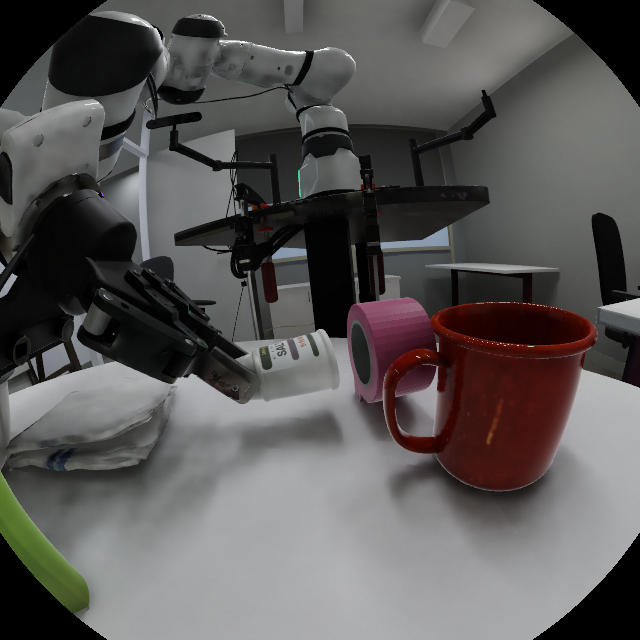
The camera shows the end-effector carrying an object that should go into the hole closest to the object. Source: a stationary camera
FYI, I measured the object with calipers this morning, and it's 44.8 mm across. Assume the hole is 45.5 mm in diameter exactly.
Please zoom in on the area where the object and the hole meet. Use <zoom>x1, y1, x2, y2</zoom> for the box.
<zoom>250, 250, 430, 430</zoom>
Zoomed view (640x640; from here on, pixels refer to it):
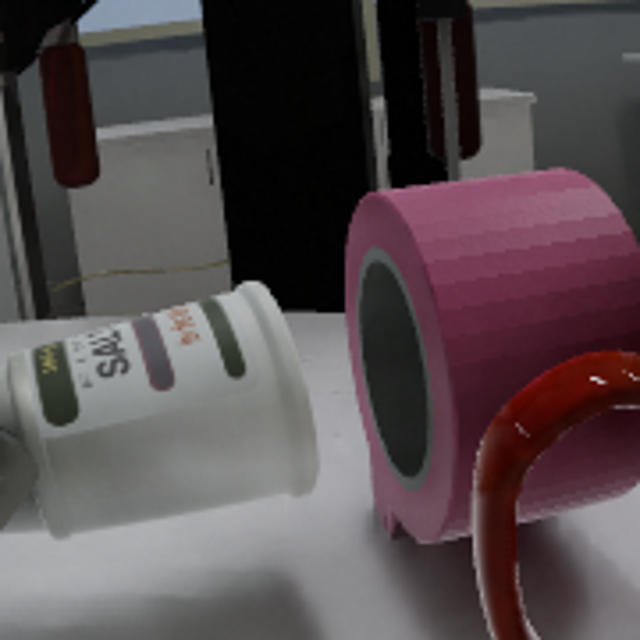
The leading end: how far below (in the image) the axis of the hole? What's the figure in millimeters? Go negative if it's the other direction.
0
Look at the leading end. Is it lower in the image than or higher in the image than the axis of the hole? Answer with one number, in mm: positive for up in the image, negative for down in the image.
0
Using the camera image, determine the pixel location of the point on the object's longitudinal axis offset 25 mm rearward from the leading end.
[163, 419]
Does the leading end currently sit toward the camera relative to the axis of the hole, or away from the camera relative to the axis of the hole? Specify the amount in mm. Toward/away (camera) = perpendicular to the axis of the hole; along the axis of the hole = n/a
Can't tell exactly from this view: probably between 5 mm toward and 8 mm away. A closer look or another angle would help.
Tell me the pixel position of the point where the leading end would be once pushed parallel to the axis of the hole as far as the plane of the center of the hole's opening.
[392, 369]
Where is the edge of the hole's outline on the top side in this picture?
[372, 261]
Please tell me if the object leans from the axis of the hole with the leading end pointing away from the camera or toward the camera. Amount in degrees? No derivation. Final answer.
2 degrees away
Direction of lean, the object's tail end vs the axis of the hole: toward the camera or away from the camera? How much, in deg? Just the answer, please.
2 degrees toward
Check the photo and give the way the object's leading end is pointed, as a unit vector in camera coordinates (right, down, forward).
[0.95, -0.23, 0.19]
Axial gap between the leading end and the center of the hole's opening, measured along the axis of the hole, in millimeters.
23 mm
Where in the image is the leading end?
[284, 387]
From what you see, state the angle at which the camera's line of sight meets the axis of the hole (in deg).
75
